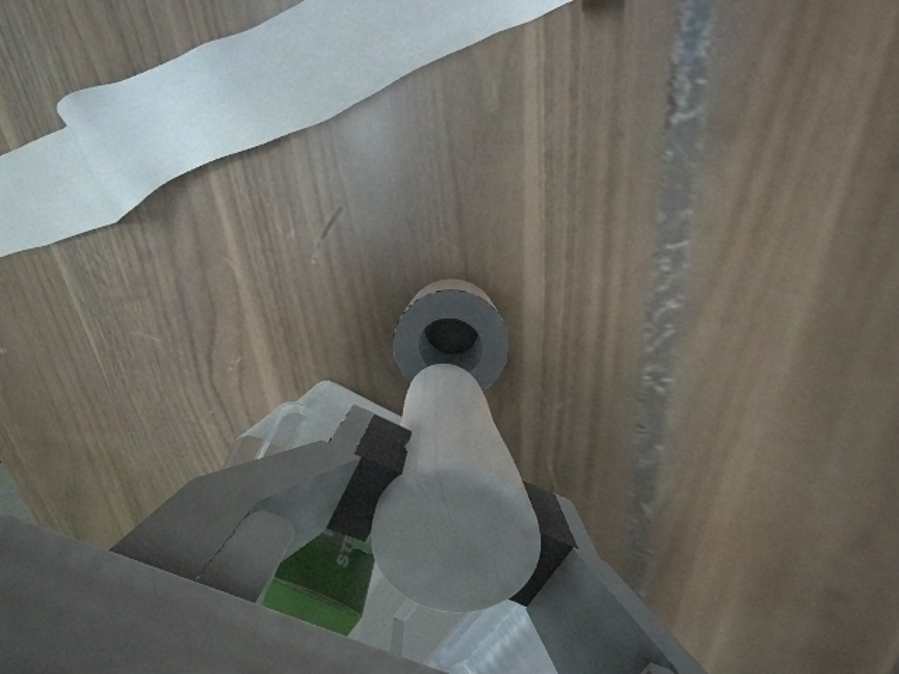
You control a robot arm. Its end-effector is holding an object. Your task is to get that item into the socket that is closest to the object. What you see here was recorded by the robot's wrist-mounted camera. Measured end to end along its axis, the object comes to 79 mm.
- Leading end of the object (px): x=445, y=396
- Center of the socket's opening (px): x=450, y=347
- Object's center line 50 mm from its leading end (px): x=450, y=458
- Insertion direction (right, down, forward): [0.01, -0.29, 0.96]
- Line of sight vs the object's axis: 19°
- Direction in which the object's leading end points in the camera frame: [-0.04, -0.15, 0.99]
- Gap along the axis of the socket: 28 mm
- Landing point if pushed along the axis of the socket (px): x=446, y=370
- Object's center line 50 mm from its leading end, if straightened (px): x=440, y=482
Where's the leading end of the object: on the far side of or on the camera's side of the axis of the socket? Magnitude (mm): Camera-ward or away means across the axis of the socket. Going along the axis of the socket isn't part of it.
Far side, 12 mm
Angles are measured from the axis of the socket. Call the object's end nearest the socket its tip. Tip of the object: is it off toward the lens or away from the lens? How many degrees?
Away from the lens, 8°
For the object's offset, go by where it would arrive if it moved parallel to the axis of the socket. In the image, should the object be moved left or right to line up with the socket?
Right
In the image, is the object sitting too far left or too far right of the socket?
Left
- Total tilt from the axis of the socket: 9°
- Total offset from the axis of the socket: 12 mm
